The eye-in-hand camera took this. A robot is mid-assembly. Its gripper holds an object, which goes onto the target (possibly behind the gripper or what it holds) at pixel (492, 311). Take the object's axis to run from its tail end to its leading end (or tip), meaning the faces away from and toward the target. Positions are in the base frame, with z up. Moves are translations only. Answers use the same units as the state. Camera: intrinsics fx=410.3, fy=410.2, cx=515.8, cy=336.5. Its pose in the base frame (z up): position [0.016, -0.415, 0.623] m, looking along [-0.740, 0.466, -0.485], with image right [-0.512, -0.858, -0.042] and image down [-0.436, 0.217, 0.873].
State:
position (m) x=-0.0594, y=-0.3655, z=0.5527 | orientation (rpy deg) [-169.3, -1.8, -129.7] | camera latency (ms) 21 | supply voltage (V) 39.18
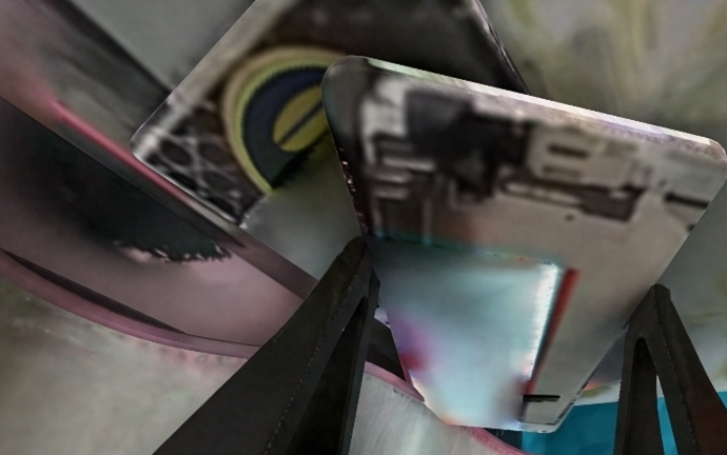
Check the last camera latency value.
21 ms
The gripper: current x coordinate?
-0.0594
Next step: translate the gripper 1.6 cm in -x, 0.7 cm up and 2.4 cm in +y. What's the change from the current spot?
x=-0.0160, y=0.0240, z=0.0070
